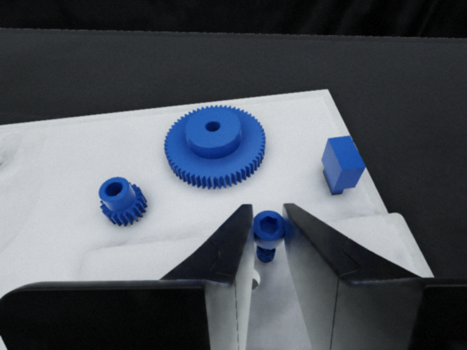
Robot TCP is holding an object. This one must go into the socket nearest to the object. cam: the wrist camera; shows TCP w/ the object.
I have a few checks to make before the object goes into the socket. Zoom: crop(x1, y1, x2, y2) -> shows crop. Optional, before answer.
crop(220, 210, 320, 310)
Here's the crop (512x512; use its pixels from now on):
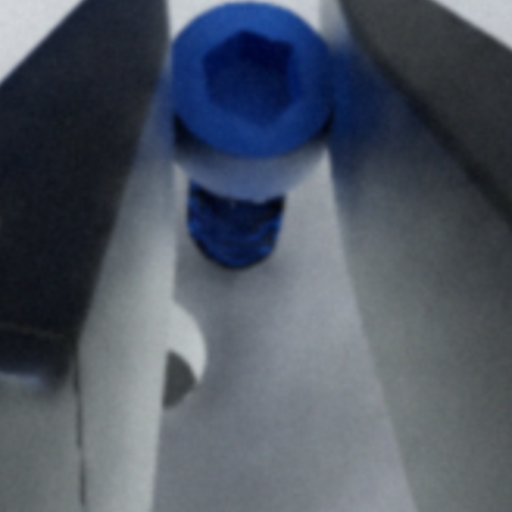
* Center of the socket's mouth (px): (149, 351)
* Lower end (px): (233, 224)
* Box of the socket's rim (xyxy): [96, 296, 204, 409]
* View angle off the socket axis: 16 deg
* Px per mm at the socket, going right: 12.1
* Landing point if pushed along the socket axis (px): (232, 231)
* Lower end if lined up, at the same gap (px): (149, 345)
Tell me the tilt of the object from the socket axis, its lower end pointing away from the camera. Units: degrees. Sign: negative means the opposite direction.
-1
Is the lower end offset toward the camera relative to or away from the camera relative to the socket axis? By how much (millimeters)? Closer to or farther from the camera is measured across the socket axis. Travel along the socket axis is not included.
Away, 11 mm
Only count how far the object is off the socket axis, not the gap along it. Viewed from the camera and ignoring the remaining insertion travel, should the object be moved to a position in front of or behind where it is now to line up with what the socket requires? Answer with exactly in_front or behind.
in_front
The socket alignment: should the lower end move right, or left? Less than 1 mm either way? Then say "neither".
Left
